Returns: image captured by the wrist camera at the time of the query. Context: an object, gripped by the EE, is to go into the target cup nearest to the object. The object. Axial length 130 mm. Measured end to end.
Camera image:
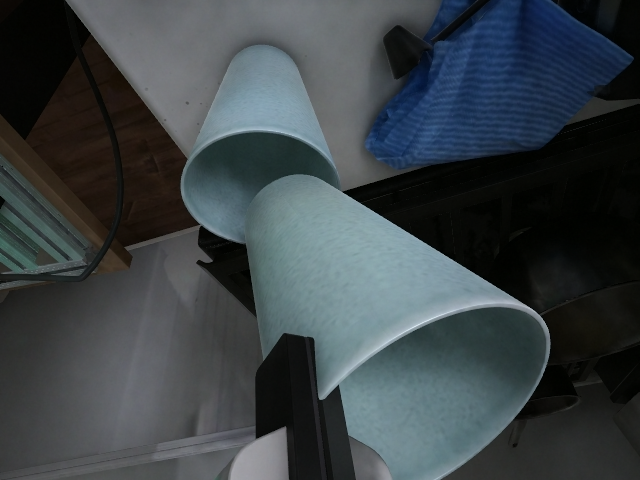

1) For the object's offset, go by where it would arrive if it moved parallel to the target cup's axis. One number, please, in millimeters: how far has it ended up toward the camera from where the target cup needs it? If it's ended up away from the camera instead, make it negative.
-5 mm

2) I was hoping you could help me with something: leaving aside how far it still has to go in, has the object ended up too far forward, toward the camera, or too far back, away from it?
back

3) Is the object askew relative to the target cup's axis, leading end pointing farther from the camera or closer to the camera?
Farther

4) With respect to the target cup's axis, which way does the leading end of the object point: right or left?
Left

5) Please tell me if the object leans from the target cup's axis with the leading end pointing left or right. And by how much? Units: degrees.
Left, 15 deg

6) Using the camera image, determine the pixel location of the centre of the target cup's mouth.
(263,196)

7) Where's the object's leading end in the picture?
(293,220)

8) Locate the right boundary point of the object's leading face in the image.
(338,213)

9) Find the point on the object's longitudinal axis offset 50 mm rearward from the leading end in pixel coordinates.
(326,270)

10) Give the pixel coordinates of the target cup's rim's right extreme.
(337,196)

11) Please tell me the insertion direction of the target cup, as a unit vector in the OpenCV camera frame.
[-0.09, -0.77, 0.63]

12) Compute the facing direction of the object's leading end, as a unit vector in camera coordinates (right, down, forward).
[-0.36, -0.50, 0.79]

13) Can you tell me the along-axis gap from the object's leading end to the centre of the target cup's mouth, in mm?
13 mm

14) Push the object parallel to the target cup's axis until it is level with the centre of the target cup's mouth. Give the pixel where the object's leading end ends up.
(292,203)
